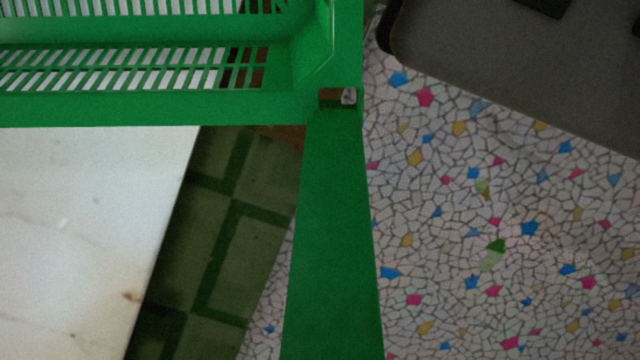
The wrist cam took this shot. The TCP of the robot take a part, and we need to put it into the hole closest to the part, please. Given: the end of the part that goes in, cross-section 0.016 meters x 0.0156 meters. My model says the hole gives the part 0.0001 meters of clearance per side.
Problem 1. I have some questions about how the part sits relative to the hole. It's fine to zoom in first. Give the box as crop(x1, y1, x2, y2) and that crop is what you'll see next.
crop(240, 60, 410, 230)
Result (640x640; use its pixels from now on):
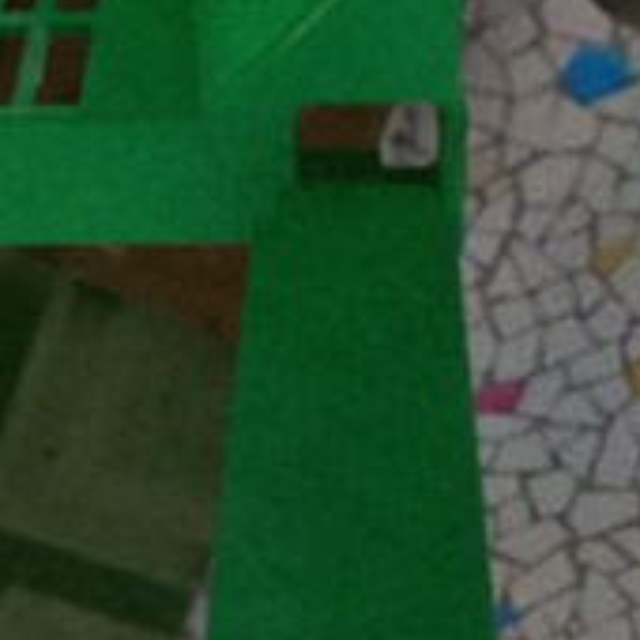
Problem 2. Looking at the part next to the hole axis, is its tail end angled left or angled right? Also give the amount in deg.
left, 1°
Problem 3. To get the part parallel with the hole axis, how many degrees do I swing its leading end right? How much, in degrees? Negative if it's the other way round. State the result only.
-1
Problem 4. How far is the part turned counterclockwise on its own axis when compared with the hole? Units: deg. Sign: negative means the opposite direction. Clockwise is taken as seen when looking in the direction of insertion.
1
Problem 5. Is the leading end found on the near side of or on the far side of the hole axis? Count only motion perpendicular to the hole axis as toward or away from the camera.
far side
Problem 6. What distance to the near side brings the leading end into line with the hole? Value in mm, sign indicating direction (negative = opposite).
4
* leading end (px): x=358, y=258
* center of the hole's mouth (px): x=373, y=178
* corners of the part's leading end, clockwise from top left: x=277, y=186, x=435, y=182, x=436, y=327, x=283, y=330
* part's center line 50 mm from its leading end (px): x=357, y=498
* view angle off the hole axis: 20°
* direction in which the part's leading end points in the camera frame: [0.02, -0.46, 0.89]
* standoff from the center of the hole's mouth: 11 mm
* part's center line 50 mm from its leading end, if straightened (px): x=368, y=493
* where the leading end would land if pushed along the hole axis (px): x=356, y=218
